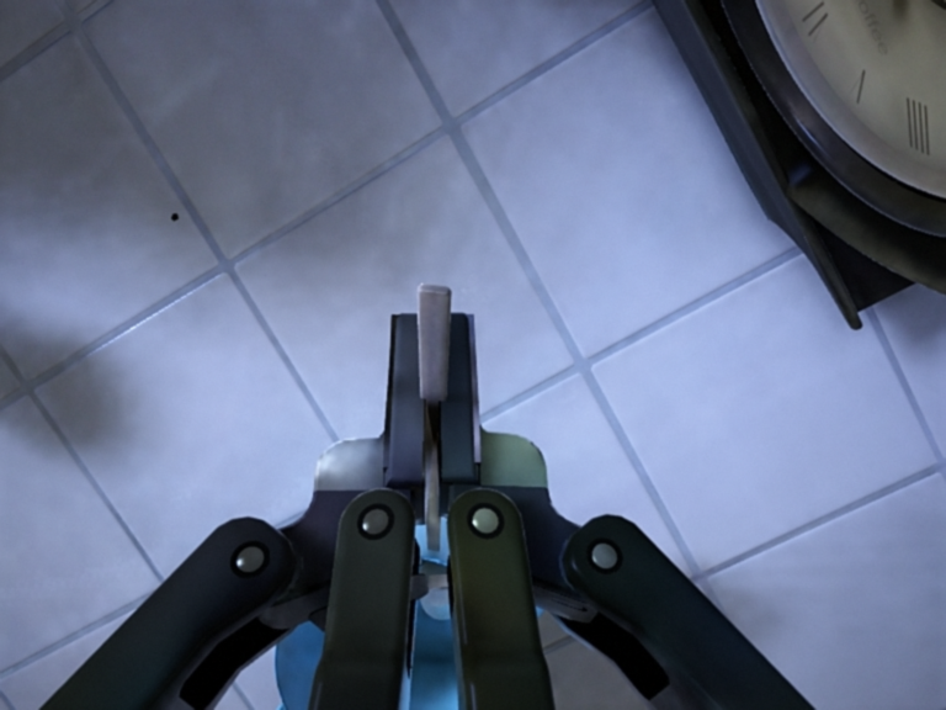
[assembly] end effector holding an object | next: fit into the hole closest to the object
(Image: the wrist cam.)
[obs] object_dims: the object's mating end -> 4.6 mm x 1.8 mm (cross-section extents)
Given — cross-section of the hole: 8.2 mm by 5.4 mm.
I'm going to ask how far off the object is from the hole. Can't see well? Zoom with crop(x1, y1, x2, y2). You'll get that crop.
crop(380, 500, 510, 630)
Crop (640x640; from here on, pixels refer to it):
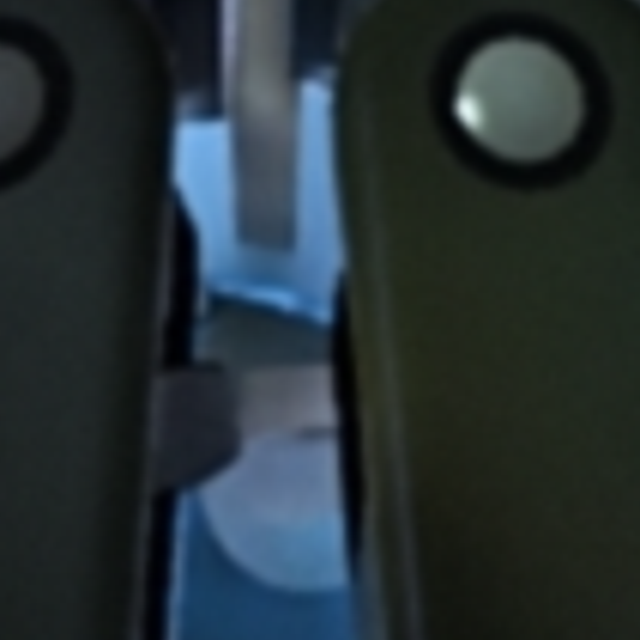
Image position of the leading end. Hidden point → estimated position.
x=265, y=242
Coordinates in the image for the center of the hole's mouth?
x=293, y=401
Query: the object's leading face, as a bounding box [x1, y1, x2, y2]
[234, 230, 295, 254]
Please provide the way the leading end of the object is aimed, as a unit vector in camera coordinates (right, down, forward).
[-0.05, 0.46, 0.89]
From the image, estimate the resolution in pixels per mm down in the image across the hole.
13.0
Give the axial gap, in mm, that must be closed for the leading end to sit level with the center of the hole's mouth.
Hard to tell from nearly end-on: about 3 to 32 mm. A look from the side would settle it.
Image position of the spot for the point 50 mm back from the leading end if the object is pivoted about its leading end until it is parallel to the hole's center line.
x=209, y=8
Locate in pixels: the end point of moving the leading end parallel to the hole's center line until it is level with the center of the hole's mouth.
x=284, y=321
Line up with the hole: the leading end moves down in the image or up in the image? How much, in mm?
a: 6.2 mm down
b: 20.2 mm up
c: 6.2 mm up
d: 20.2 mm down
a
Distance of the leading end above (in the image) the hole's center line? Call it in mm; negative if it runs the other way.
+6.2
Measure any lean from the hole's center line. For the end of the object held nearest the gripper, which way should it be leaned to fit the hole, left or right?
left
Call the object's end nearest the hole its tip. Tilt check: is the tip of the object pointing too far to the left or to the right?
left
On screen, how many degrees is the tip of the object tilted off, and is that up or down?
5°, up
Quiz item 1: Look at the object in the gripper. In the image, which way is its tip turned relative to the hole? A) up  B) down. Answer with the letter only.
A
